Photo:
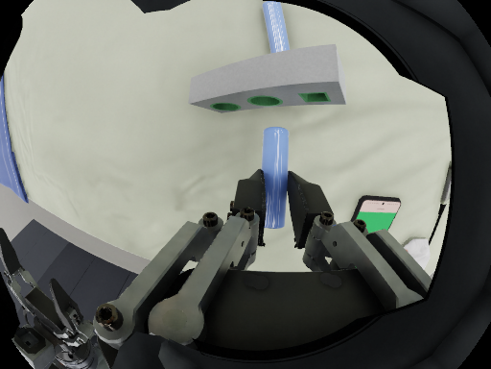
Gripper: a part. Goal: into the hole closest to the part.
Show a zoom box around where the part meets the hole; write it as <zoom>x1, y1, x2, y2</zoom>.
<zoom>200, 80, 350, 230</zoom>
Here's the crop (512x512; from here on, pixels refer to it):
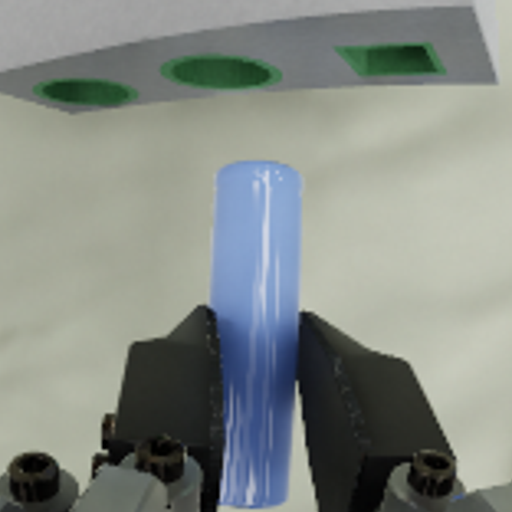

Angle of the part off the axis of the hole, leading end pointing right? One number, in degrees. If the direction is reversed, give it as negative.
-1

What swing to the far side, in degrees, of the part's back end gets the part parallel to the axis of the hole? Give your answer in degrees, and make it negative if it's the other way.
10

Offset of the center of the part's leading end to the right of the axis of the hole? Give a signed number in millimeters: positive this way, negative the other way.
8.4

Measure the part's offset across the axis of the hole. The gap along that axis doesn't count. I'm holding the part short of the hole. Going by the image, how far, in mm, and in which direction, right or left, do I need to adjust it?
8.4 mm, left

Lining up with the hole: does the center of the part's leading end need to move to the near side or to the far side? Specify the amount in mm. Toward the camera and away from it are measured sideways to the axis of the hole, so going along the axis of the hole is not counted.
Can't tell exactly from this view: probably between 5.0 mm to the near side and 5.0 mm to the far side. A closer look or another angle would help.

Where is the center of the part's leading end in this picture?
[258, 173]

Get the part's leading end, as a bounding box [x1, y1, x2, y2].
[214, 158, 303, 186]

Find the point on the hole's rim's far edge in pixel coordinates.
[221, 87]

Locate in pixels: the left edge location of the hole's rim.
[170, 72]

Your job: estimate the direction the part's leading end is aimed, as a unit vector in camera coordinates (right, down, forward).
[0.06, -1.00, 0.04]

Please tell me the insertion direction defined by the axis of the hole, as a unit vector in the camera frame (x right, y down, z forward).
[0.05, -0.99, -0.13]

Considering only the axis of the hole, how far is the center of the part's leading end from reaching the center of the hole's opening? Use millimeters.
19.8 mm

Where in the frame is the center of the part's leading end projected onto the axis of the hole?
[217, 168]

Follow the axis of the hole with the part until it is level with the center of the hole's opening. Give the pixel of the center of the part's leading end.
[262, 80]
